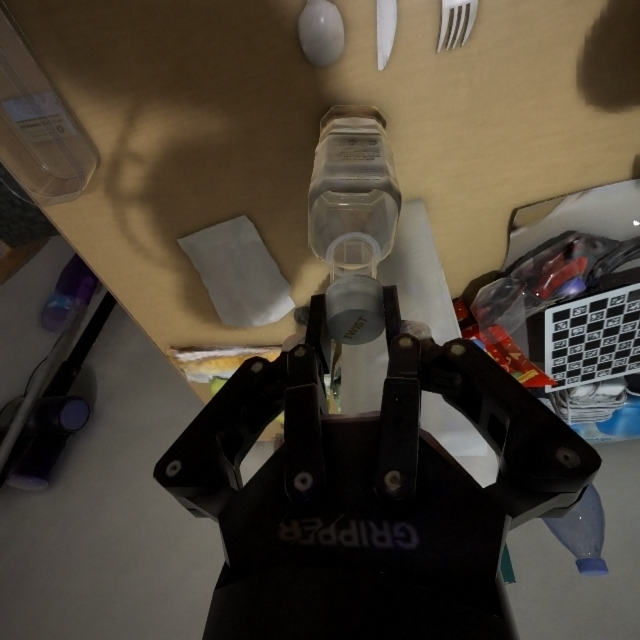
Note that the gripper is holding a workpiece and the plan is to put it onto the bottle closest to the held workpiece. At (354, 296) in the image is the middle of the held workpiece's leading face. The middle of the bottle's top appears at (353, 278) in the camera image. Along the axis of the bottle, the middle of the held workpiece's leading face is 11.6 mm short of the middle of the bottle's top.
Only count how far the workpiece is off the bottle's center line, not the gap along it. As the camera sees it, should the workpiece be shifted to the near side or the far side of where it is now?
the near side
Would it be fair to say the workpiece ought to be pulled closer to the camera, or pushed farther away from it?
pulled
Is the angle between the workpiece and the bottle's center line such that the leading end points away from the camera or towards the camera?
Towards
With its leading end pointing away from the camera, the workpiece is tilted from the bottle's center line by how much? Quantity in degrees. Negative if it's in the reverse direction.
-4.7
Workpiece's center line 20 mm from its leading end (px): (355, 325)
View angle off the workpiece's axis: 46.5 degrees
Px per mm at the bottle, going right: 1.8
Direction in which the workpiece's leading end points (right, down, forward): [0.03, -0.77, 0.64]
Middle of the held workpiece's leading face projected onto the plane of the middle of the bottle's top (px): (354, 282)
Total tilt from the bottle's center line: 4.9 degrees
